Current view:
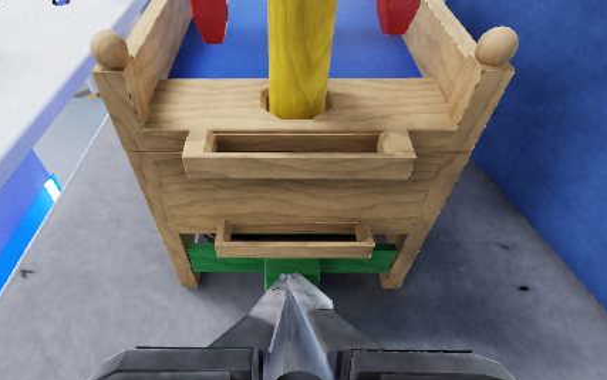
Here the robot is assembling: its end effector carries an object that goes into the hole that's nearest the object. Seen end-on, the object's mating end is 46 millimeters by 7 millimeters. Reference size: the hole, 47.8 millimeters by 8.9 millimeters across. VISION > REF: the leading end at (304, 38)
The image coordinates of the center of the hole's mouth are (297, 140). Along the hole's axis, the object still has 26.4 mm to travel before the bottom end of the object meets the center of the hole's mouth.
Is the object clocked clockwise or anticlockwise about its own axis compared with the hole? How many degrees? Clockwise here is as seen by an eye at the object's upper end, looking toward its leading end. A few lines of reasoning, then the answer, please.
Across its leading end, its midline runs from (203, 43) to (404, 33)
Matched to the hole, that would run from (204, 42) to (407, 34)
So it's rolled about 5° anticlockwise
Answer: 5° anticlockwise

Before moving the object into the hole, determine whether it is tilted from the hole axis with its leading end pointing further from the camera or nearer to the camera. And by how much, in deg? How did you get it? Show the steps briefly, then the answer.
If it were straight, the object would be seen about 68° from end-on
It's seen about 85° from end-on
Its upper end leans 85 - 68 = 17° further from the camera, so its leading end points nearer to the camera
Answer: 17° nearer

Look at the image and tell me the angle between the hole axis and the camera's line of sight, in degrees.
53

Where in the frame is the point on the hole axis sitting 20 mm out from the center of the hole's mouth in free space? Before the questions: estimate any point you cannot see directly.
(301, 68)

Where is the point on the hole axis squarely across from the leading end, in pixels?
(303, 39)

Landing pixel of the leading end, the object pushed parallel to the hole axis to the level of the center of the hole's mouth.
(298, 139)

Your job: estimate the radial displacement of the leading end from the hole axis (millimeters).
0.3
